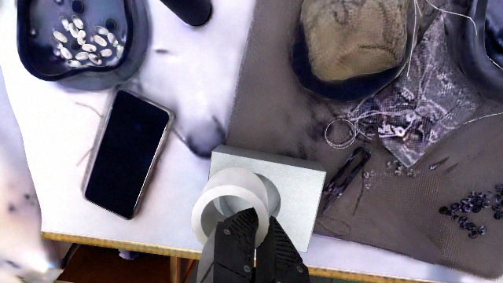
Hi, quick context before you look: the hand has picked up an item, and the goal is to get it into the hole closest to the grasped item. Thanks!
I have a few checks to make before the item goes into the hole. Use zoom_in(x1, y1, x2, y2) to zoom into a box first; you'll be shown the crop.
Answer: zoom_in(150, 100, 310, 260)
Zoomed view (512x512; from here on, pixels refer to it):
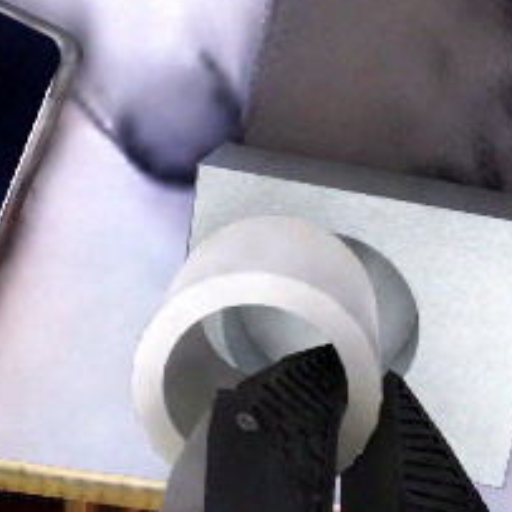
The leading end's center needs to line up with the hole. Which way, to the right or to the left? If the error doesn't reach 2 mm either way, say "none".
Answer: Right
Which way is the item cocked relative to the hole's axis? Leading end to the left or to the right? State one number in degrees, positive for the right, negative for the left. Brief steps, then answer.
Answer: Leading end at [274, 311]
30 mm back along its center line: [262, 359]
If it were straight, that would be at [255, 357]
The difference has a component of 7.2 px to the right
At about 3.65 px/mm, that's 7.2 / 3.65 = 2.0 mm
Its rear end leans asin(2.0 / 30) = 4° that way, so its leading end points to the left
Answer: -4
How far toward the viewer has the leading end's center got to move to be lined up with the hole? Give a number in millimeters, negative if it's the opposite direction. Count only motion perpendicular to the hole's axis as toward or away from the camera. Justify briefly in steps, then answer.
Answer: Leading end at [274, 311], hole at [319, 325]
Gap along the axis ≈ 19.2 mm
Pushed straight in, it lands at [283, 288]
Its miss has a component of 24.7 px toward the viewer
Scale that way ≈ 2.72 px/mm
Offset = 24.7 / 2.72 = 9.1 mm
Answer: -9.1
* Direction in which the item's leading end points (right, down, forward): [0.04, -0.20, 0.98]
